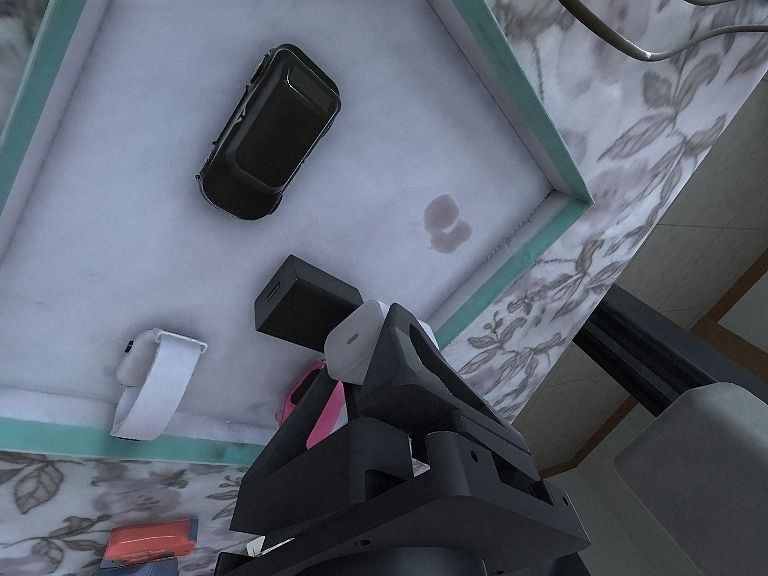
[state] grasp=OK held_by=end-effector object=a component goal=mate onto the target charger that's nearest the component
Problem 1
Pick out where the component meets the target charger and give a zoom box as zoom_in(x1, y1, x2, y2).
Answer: zoom_in(160, 110, 490, 440)
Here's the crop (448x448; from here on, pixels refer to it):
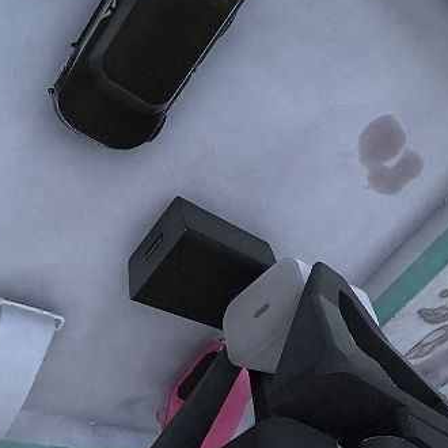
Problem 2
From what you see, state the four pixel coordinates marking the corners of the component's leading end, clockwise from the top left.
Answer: [225, 305], [286, 253], [354, 285], [297, 328]
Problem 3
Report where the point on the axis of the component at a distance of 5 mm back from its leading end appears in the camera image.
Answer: [295, 305]
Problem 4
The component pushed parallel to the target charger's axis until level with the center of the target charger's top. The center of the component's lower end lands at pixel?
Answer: [280, 269]
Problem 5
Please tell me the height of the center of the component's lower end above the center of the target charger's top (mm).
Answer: 17.0 mm
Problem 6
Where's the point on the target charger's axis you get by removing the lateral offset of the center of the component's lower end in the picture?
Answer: [218, 316]
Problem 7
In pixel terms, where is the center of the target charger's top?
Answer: [210, 288]
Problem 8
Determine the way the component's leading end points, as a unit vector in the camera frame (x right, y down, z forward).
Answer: [-0.26, -0.72, 0.64]
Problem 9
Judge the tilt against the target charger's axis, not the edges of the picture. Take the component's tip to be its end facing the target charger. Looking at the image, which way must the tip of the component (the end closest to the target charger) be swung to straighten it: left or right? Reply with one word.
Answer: left
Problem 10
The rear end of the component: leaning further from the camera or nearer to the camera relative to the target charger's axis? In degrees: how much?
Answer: Further, 10°
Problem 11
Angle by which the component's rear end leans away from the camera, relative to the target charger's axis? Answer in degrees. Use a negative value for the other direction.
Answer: 10
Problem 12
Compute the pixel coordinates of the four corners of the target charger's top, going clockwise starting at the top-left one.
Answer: [185, 230], [283, 278], [230, 335], [129, 300]
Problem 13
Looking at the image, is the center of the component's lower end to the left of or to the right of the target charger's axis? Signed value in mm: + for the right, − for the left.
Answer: 31.0
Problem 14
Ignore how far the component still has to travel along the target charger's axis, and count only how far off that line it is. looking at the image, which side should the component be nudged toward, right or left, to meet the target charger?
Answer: left
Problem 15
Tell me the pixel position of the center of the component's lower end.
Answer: [292, 295]
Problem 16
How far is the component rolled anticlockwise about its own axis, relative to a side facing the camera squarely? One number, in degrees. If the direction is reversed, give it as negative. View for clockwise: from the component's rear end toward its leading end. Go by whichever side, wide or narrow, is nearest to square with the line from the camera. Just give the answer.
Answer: 35
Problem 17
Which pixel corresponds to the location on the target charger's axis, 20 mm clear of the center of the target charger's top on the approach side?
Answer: [219, 322]
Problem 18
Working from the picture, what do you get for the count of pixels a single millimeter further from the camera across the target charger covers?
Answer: 1.7
